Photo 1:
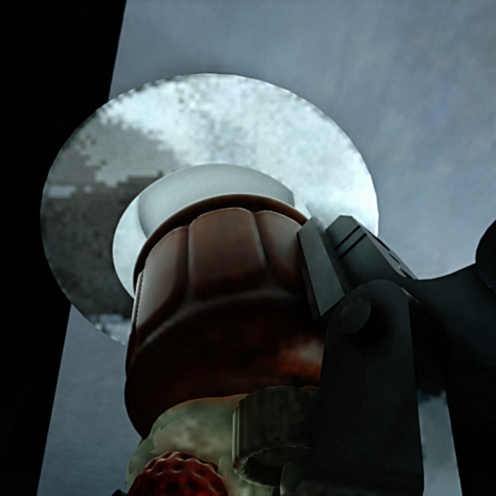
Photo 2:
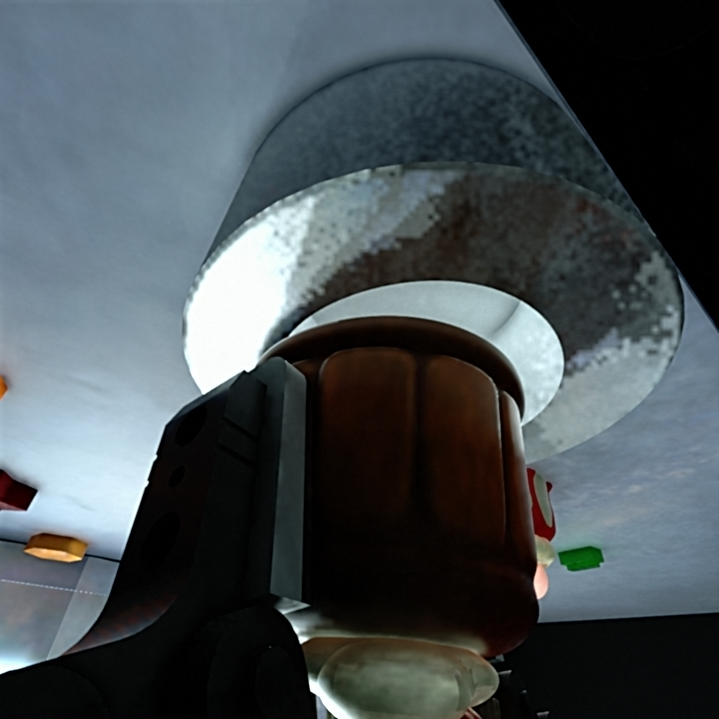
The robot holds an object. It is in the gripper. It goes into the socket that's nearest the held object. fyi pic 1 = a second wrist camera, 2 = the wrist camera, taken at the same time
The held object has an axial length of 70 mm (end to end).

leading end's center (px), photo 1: (235, 279)
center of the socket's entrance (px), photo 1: (219, 261)
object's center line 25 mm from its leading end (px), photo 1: (243, 337)
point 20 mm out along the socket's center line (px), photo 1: (220, 302)
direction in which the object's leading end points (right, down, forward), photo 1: [-0.13, -0.53, 0.84]
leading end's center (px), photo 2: (385, 403)
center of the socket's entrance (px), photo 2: (415, 390)
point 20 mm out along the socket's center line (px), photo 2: (419, 470)
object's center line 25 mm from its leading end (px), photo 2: (380, 509)
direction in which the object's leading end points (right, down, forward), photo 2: [0.07, -0.79, 0.61]
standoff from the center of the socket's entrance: 2.2 mm
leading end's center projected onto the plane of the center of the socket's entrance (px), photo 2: (385, 396)
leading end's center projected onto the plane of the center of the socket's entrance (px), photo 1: (234, 275)

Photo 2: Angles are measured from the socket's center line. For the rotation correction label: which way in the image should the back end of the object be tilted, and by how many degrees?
Right, 2°

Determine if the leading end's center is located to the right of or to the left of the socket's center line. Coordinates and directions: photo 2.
left

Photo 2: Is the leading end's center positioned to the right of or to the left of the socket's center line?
left

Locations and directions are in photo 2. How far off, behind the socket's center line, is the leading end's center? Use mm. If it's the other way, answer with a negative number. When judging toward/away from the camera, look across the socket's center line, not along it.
2.3

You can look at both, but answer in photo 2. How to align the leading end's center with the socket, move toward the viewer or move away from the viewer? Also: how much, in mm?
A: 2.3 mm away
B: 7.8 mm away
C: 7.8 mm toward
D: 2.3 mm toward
D

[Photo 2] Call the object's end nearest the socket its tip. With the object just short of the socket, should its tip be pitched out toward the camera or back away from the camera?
Back away from the camera
